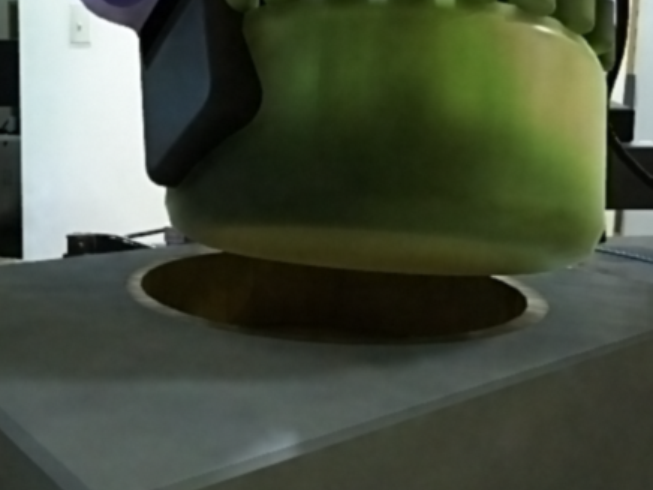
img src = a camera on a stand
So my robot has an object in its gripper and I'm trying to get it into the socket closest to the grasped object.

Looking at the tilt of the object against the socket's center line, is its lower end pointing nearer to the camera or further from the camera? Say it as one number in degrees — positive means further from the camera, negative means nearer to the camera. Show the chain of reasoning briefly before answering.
If it were straight, the object would be seen about 79° from end-on
It's seen about 96° from end-on
Its rear end leans 96 - 79 = 17° further from the camera, so its lower end points nearer to the camera
Answer: -17
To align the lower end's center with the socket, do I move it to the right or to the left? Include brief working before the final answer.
Lower end at (366, 255), socket at (324, 282)
Gap along the axis ≈ 7.6 mm
Pushed straight in, it lands at (364, 305)
Its miss has a component of 40.2 px to the right
Scale that way ≈ 6.46 px/mm
Offset = 40.2 / 6.46 = 6.2 mm
Answer: left
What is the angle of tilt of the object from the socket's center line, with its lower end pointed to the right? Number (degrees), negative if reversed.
-2
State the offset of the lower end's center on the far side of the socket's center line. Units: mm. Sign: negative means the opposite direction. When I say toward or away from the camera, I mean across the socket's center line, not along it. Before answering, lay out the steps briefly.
Lower end at (366, 255), socket at (324, 282)
Gap along the axis ≈ 7.6 mm
Pushed straight in, it lands at (364, 305)
Its miss has a component of 20.4 px nearer to the camera
Scale that way ≈ 1.48 px/mm
Offset = 20.4 / 1.48 = 13.8 mm
Answer: -13.8
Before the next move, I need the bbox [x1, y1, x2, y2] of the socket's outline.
[142, 248, 526, 338]
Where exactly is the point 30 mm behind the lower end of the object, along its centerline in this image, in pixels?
(378, 61)
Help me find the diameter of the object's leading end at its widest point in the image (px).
419 px
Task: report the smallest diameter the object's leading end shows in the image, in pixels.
45 px
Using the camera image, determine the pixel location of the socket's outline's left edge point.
(146, 272)
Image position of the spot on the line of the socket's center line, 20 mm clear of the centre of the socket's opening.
(328, 164)
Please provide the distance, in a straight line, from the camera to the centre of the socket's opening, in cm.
13.1 cm
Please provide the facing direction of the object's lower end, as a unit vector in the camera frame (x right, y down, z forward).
[-0.10, 0.98, -0.15]
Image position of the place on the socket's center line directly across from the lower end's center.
(326, 238)
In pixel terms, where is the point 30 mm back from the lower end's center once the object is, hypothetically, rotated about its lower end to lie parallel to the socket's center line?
(374, 49)
